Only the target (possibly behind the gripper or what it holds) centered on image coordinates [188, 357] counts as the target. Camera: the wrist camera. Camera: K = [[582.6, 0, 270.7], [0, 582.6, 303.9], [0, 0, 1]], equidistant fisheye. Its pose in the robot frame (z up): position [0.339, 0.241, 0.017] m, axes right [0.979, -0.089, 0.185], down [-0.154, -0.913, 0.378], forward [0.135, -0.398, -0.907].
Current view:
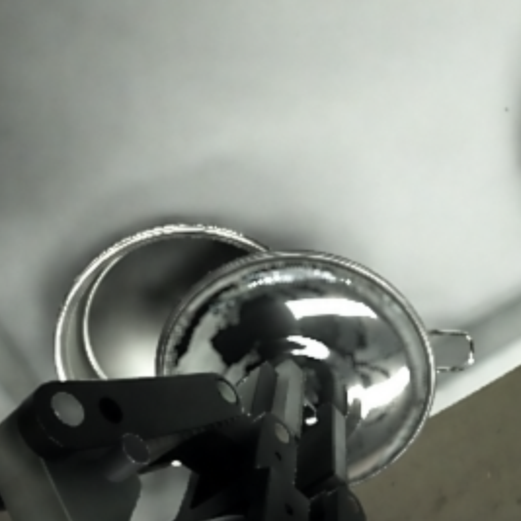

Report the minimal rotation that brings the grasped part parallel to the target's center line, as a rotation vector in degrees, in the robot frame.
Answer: [2, 15, 0]
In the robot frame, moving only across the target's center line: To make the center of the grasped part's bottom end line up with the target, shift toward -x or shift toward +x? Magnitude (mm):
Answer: -x, 33.6 mm
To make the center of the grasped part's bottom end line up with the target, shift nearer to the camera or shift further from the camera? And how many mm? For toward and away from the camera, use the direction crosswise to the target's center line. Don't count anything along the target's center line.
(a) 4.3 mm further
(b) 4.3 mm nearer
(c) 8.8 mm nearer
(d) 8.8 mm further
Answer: c
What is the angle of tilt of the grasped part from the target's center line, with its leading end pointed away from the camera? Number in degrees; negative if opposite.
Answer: +4.1
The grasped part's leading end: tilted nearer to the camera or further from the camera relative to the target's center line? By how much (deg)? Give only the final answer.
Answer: Further, 4.1 degrees
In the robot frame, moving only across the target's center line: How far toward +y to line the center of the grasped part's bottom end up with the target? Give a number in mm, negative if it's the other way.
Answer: +4.6
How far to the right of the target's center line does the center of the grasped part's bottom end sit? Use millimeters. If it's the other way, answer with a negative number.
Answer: +32.7
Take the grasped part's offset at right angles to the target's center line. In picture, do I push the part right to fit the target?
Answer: No
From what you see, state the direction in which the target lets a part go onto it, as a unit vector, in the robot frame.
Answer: [0.00, 0.00, -1.00]
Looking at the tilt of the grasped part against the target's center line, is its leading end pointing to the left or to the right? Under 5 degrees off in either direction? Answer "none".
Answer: Right
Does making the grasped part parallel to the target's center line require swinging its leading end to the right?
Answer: No
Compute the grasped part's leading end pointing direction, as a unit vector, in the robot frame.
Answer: [0.27, -0.04, -0.96]
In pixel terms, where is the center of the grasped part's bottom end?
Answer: [294, 385]
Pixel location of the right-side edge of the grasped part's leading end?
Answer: [435, 361]
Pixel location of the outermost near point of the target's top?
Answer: [148, 229]
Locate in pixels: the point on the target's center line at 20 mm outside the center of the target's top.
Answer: [191, 385]
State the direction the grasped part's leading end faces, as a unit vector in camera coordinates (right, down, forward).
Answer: [0.08, -0.37, 0.92]
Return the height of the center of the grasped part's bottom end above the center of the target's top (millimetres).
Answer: 23.2 mm
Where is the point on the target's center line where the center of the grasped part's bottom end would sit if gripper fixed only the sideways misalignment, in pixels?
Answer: [192, 390]
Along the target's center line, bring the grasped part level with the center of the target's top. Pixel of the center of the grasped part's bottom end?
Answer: [280, 353]
